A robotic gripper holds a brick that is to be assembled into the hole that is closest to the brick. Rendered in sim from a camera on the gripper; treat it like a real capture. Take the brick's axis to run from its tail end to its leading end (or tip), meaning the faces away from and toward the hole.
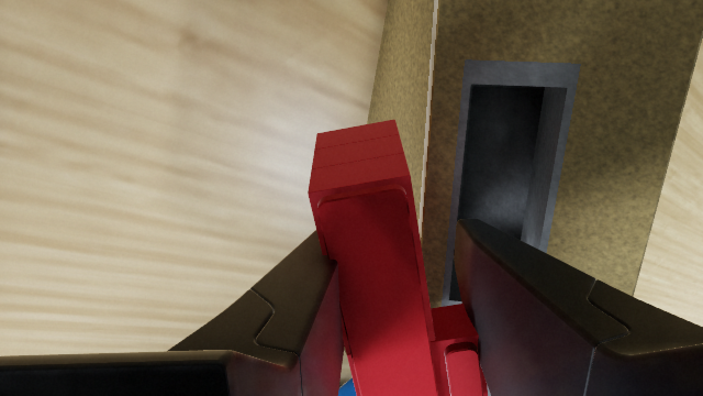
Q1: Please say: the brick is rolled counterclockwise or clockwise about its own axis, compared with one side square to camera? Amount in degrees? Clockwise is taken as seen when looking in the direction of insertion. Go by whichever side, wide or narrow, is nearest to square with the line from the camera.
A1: 4 deg counterclockwise
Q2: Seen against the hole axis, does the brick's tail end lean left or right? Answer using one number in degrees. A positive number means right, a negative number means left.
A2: 7
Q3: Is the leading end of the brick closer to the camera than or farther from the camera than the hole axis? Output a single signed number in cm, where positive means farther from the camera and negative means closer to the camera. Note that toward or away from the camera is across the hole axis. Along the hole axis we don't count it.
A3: 0.4
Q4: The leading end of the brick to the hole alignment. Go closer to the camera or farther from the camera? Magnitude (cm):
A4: 0.4 cm closer
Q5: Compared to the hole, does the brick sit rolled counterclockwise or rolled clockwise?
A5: Counterclockwise
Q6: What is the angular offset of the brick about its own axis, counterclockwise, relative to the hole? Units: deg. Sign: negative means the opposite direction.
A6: 11
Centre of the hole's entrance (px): [502, 204]
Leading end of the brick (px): [375, 230]
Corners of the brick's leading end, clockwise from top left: [316, 133], [395, 118], [425, 313], [359, 323]
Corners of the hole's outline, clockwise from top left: [470, 84], [567, 87], [529, 306], [449, 300]
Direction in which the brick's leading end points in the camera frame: [-0.01, -0.42, 0.91]
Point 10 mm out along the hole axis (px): [509, 226]
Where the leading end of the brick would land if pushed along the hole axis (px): [376, 226]
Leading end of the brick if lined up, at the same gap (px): [503, 208]
